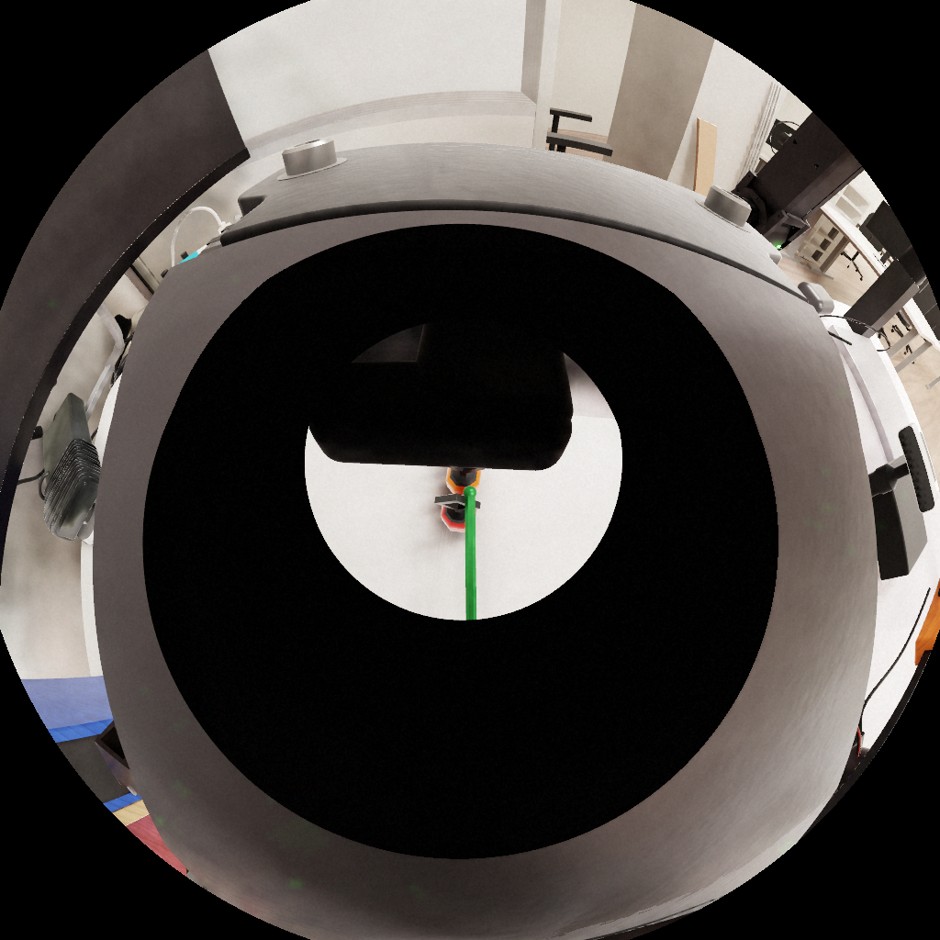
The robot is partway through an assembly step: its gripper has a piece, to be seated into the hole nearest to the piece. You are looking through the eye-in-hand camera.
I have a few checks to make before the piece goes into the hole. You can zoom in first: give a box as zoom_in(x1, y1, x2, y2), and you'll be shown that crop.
zoom_in(380, 390, 540, 550)
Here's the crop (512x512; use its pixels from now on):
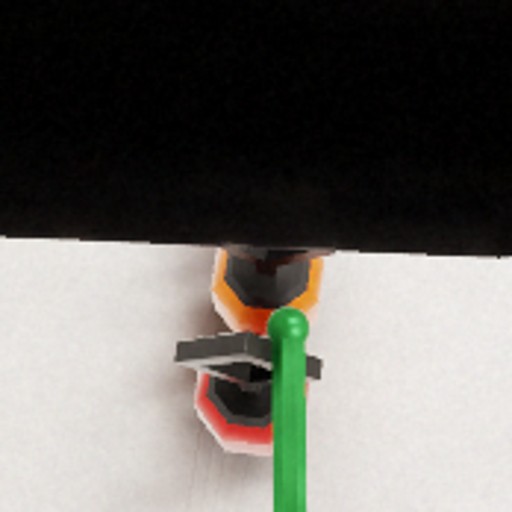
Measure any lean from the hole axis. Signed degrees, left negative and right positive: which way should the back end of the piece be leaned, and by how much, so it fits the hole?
-7.6°
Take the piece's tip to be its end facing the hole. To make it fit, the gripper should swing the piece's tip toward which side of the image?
Right
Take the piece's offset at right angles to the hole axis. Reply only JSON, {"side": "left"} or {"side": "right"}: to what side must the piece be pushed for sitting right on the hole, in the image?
{"side": "left"}
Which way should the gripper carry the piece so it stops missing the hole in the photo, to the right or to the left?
It should carry it to the left.
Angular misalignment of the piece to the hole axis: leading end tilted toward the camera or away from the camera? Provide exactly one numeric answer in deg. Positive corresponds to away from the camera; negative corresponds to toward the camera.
-0.1
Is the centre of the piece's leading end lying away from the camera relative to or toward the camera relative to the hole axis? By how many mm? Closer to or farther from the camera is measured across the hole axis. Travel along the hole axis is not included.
7 mm toward
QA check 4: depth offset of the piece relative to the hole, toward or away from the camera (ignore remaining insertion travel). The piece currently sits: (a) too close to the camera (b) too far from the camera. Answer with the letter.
a
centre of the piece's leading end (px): [288, 307]
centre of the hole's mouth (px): [264, 246]
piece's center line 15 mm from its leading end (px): [289, 426]
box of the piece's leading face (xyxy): [268, 301, 307, 312]
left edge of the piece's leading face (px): [268, 307]
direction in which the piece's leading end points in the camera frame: [-0.01, -0.95, 0.32]
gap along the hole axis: 10 mm
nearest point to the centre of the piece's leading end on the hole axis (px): [254, 318]
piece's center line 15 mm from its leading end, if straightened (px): [272, 425]
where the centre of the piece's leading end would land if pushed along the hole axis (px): [297, 231]
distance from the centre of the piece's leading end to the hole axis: 8 mm
